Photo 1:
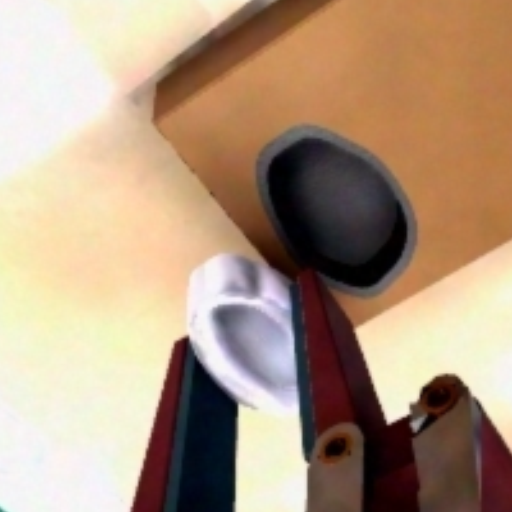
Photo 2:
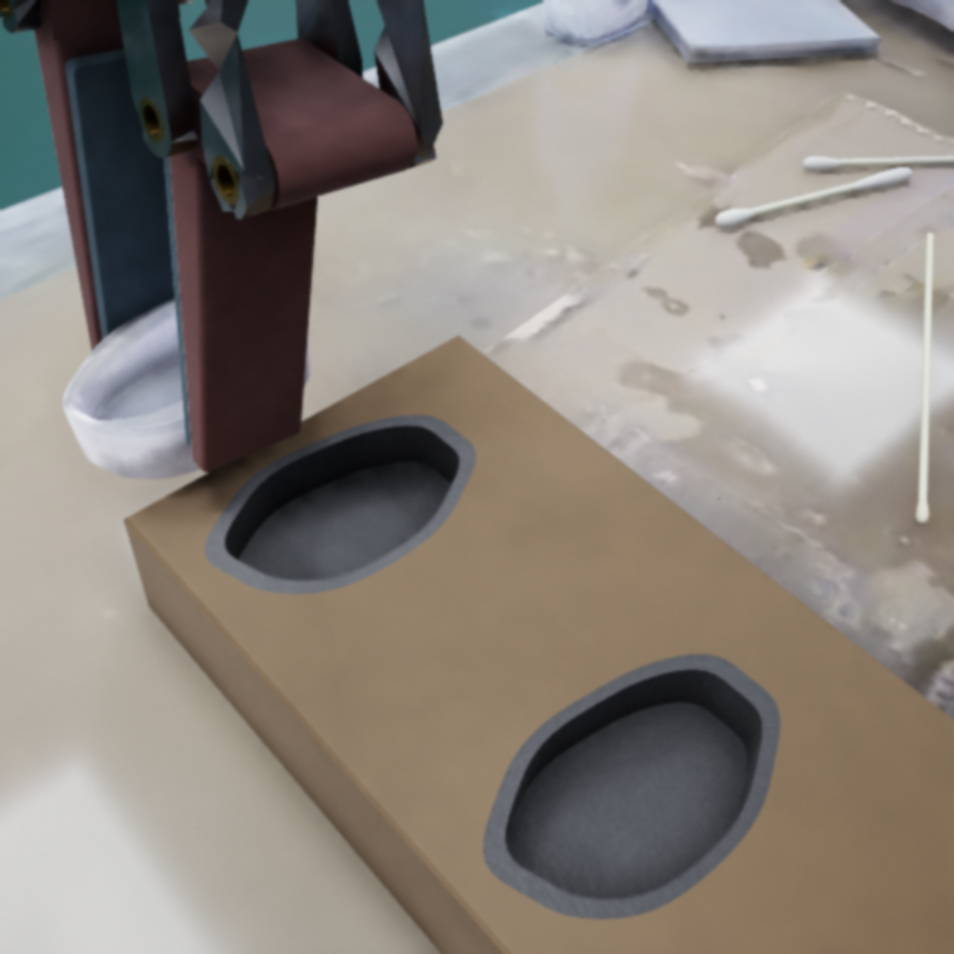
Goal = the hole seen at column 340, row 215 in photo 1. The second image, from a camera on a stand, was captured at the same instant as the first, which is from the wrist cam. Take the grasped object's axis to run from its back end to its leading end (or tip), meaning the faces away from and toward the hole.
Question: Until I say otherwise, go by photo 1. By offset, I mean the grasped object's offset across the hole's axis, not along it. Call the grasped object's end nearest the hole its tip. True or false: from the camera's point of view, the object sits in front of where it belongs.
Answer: False
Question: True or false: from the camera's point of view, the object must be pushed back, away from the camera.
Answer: False
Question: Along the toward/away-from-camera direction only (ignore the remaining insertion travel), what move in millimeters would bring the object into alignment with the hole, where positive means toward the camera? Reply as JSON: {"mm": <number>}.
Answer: {"mm": 21.6}
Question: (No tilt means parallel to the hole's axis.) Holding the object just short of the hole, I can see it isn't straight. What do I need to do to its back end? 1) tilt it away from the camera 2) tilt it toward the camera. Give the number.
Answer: 2
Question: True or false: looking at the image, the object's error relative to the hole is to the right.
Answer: False
